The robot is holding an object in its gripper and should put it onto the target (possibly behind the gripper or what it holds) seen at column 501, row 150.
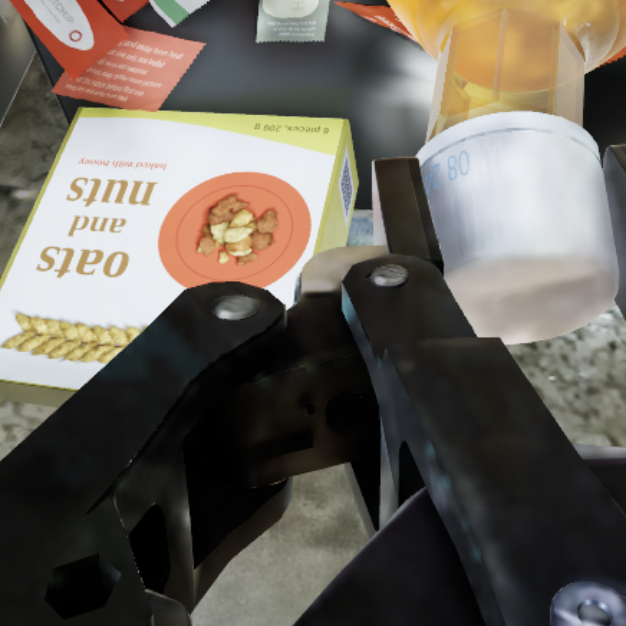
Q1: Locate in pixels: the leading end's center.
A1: (503, 170)

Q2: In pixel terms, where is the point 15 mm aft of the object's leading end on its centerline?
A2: (514, 249)

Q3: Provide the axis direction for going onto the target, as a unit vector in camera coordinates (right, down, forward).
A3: [0.17, -0.77, 0.62]

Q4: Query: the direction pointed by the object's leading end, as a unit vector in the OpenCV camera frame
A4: [-0.01, -0.81, 0.59]

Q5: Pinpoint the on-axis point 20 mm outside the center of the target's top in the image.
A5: (493, 248)

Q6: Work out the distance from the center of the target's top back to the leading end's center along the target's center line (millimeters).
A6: 4.3

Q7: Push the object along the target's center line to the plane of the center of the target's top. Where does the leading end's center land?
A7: (505, 151)

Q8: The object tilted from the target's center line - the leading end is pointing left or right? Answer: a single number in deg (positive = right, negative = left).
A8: -10

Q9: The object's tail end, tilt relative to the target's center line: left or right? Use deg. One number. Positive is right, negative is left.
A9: 10

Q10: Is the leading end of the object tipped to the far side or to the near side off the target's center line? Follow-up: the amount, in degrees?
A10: 4° to the near side

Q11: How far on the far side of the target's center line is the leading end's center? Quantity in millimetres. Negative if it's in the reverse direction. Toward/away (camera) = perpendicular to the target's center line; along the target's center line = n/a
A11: -0.1

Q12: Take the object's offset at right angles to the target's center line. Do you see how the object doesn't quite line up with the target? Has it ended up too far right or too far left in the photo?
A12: It's ended up too far right.

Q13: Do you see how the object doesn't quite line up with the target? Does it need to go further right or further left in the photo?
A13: It needs to go further left.
